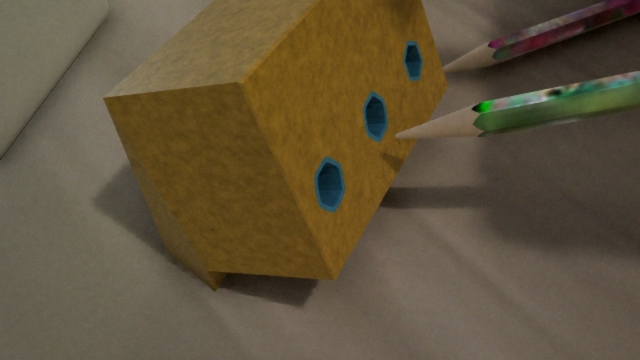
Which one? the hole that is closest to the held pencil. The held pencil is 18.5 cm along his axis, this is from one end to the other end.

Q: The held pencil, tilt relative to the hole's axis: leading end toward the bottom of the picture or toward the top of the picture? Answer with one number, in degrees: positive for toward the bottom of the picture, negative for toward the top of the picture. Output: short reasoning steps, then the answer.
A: Leading end at [395, 136]
30 mm back along its center line: [533, 110]
If it were straight, that would be at [528, 129]
The difference has a component of 18.4 px toward the top of the picture
At about 4.92 px/mm, that's 18.4 / 4.92 = 3.7 mm
Its tail end leans asin(3.7 / 30) = 7° that way, so its leading end points toward the bottom of the picture
Answer: +7
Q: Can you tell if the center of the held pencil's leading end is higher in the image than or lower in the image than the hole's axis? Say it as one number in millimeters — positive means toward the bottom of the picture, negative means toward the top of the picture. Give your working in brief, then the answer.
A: Leading end at [395, 136], hole at [375, 116]
Gap along the axis ≈ 7.0 mm
Pushed straight in, it lands at [368, 137]
Its miss has a component of 20.6 px toward the bottom of the picture
Scale that way ≈ 4.35 px/mm
Offset = 20.6 / 4.35 = 4.7 mm
Answer: +4.7
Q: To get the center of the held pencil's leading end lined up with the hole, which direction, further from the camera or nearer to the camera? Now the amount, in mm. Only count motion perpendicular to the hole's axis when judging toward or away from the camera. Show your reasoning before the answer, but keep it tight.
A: Leading end at [395, 136], hole at [375, 116]
Gap along the axis ≈ 7.0 mm
Pushed straight in, it lands at [368, 137]
Its miss has a component of 8.2 px nearer to the camera
Scale that way ≈ 2.15 px/mm
Offset = 8.2 / 2.15 = 3.8 mm
Answer: further, 3.8 mm
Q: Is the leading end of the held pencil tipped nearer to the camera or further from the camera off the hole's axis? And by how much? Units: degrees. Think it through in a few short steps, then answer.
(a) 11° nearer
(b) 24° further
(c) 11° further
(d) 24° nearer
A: If it were straight, the held pencil would be seen about 62° from end-on
It's seen about 73° from end-on
Its tail end leans 73 - 62 = 11° further from the camera, so its leading end points nearer to the camera
Answer: a
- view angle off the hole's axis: 61°
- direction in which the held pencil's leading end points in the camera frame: [-0.91, 0.16, 0.39]
